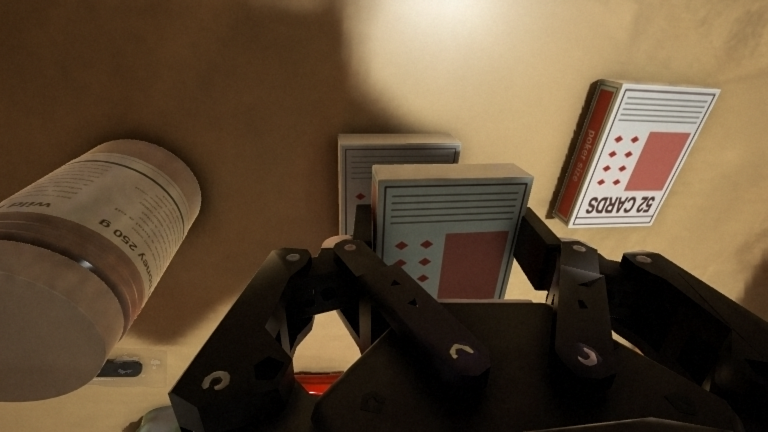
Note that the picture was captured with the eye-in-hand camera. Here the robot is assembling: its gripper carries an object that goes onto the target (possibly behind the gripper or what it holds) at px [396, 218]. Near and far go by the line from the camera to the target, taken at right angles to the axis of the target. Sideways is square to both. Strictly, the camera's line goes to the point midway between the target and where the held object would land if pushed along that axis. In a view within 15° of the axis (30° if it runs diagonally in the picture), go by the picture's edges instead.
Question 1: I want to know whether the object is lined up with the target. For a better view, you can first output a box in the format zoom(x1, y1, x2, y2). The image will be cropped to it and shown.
zoom(260, 30, 610, 380)
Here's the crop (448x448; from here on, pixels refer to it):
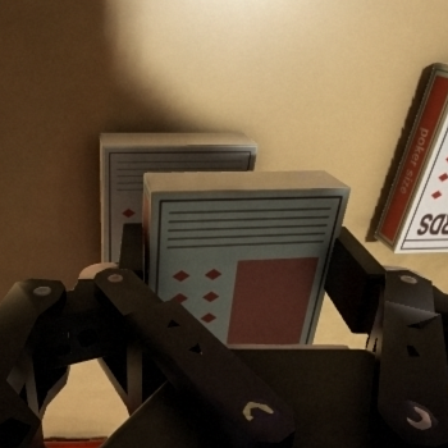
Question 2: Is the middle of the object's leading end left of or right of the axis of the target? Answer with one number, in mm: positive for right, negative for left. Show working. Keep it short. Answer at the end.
Leading end at [223, 281], target at [175, 241]
Gap along the axis ≈ 35.3 mm
Pushed straight on, it lands at [201, 237]
Its miss has a component of 25.3 px right
Scale that way ≈ 2.2 px/mm
Offset = 25.3 / 2.2 = 11.5 mm
So: 11.5
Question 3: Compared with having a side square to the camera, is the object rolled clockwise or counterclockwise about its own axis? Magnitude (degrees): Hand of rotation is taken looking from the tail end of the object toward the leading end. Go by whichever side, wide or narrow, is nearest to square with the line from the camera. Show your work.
Across its leading end, its midline runs from [140, 285] to [302, 277]
Square to the camera, that would run from [150, 319] to [299, 242]
So it's rolled about 29° clockwise
So: clockwise, 29°
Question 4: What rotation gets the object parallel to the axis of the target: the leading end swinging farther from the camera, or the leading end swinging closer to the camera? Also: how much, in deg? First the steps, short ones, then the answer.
If it were straight, the object would be seen about 39° from end-on
It's seen about 37° from end-on
Its tail end leans 39 - 37 = 2° closer to the camera, so its leading end points farther from the camera
So: closer, 2°
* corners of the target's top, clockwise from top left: [101, 144], [259, 144], [231, 315], [103, 324]
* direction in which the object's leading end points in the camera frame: [-0.15, -0.45, 0.88]
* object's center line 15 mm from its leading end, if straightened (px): [235, 305]
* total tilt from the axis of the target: 3°
